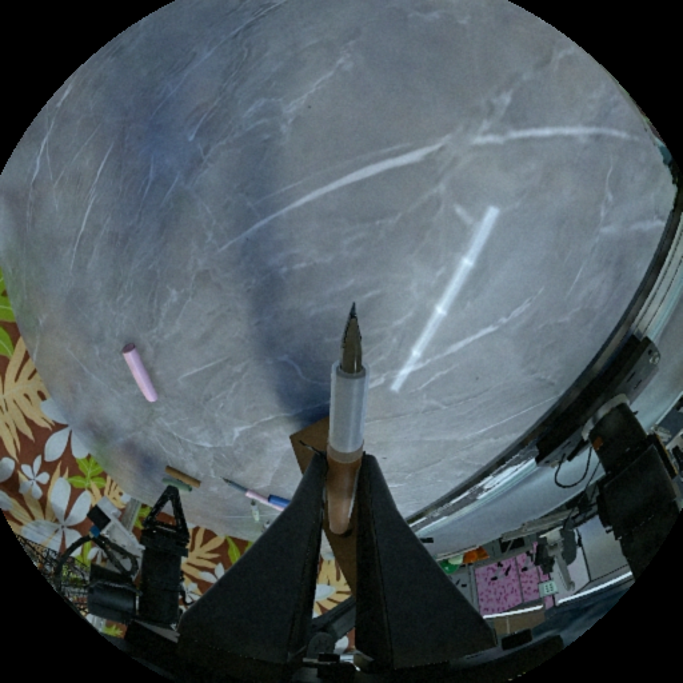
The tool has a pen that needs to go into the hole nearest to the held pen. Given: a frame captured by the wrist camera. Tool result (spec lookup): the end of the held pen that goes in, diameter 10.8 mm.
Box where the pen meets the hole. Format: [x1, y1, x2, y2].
[240, 450, 380, 590]
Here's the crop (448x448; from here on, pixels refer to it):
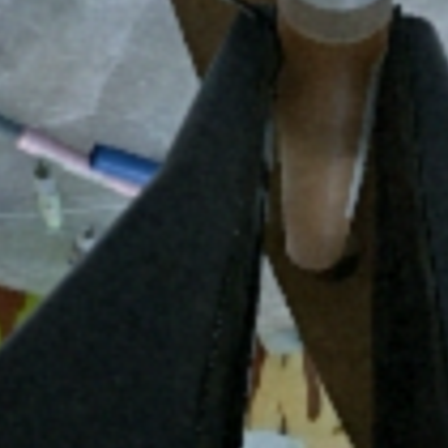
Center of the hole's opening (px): (330, 255)
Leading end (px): (314, 249)
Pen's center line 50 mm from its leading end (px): (326, 118)
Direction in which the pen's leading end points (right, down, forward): [-0.04, 0.87, 0.48]
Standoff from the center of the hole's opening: 9 mm
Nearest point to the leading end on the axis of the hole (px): (315, 244)
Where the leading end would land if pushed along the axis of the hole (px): (329, 259)
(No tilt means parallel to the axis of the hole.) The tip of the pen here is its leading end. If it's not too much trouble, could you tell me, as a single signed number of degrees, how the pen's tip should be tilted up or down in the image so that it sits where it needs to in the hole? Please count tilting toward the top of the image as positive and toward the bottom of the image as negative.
+6°
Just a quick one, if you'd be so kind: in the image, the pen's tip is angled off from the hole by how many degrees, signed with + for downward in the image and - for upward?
+6°
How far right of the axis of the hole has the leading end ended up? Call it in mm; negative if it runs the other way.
0
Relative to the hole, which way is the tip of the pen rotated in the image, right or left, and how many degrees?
Left, 20 degrees
